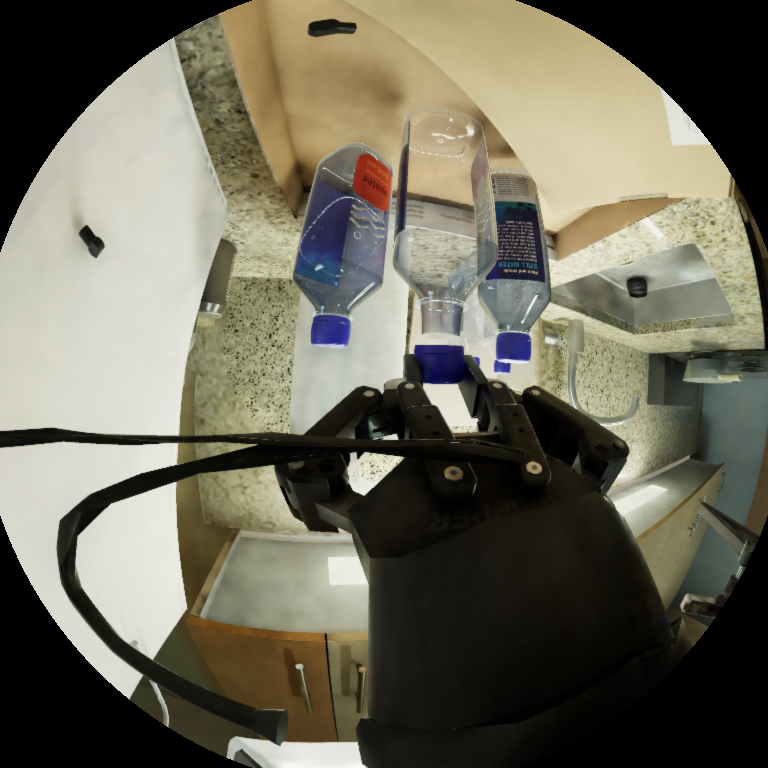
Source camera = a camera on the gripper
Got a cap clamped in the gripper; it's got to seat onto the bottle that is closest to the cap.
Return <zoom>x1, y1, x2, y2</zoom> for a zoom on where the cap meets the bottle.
<zoom>380, 310, 480, 410</zoom>
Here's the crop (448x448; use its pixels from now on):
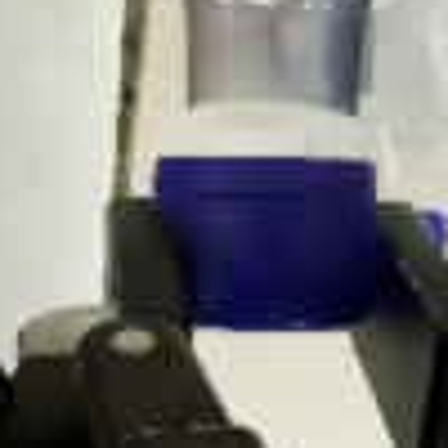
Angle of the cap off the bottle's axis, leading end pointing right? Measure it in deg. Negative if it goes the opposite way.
-3
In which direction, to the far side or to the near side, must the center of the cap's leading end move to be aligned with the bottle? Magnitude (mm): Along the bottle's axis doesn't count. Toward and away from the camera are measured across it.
Unclear from this view: probably between 2.0 mm to the near side and 13.0 mm to the far side. A closer look or another angle would help.
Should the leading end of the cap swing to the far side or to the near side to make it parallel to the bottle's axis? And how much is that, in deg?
Far side, 7°
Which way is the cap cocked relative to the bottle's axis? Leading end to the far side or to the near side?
Near side
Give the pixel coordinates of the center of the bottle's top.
(271, 118)
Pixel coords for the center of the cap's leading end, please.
(265, 157)
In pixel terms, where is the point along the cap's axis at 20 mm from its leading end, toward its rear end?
(262, 309)
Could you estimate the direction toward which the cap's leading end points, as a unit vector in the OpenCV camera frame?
[0.00, -0.99, -0.13]
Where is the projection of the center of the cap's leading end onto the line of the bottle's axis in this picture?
(269, 159)
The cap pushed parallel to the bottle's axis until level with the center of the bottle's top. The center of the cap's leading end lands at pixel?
(267, 115)
